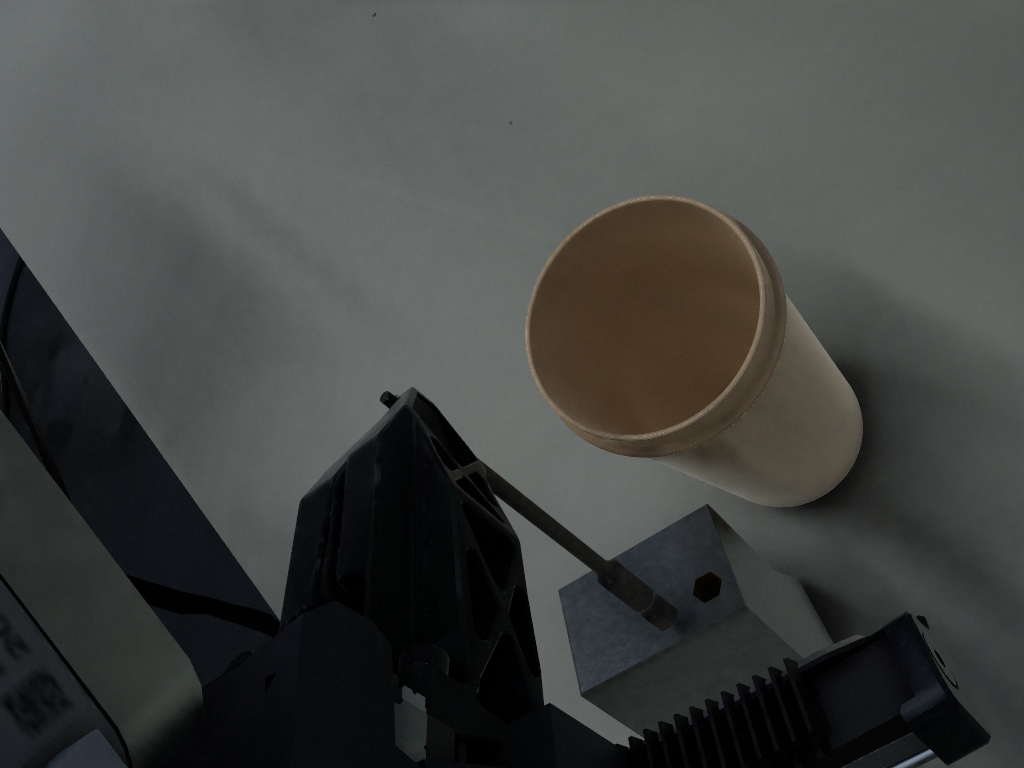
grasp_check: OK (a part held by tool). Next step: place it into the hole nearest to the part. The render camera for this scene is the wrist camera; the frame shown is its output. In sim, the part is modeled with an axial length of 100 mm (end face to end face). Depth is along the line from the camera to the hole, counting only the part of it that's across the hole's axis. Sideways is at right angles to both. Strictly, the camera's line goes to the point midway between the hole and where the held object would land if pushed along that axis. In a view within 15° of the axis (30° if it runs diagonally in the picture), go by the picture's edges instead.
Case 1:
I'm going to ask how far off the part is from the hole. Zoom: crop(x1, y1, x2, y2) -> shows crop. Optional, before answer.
crop(580, 570, 750, 740)
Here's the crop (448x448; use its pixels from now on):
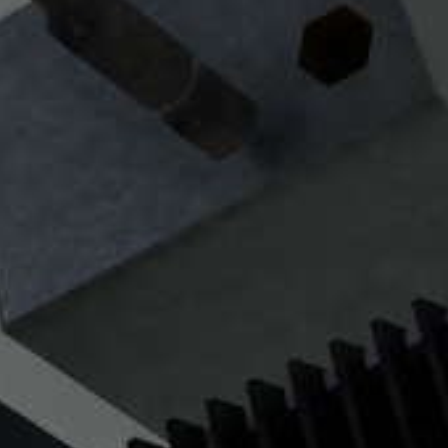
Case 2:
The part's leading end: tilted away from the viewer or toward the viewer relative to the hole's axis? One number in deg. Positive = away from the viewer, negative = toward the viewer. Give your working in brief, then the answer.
If it were straight, the part would be seen about 39° from end-on
It's seen about 38° from end-on
Its rear end leans 39 - 38 = 1° toward the viewer, so its leading end points away from the viewer
=> 1
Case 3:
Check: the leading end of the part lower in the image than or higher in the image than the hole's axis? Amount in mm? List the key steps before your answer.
Leading end at (229, 127), hole at (335, 44)
Gap along the axis ≈ 5.3 mm
Pushed straight in, it lands at (258, 152)
Its miss has a component of 131.4 px toward the bottom of the picture
Scale that way ≈ 11.01 px/mm
Offset = 131.4 / 11.01 = 11.9 mm
=> Lower, 11.9 mm
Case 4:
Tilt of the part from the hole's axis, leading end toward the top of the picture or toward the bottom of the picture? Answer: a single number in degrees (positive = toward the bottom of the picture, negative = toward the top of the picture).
-1
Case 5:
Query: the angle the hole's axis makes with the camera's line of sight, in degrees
39°
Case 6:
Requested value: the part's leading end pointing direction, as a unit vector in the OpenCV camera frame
[0.59, 0.53, 0.60]
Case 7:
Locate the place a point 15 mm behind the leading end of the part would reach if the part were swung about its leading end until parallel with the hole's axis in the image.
(140, 55)
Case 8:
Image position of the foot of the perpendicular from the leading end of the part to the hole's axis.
(307, 19)
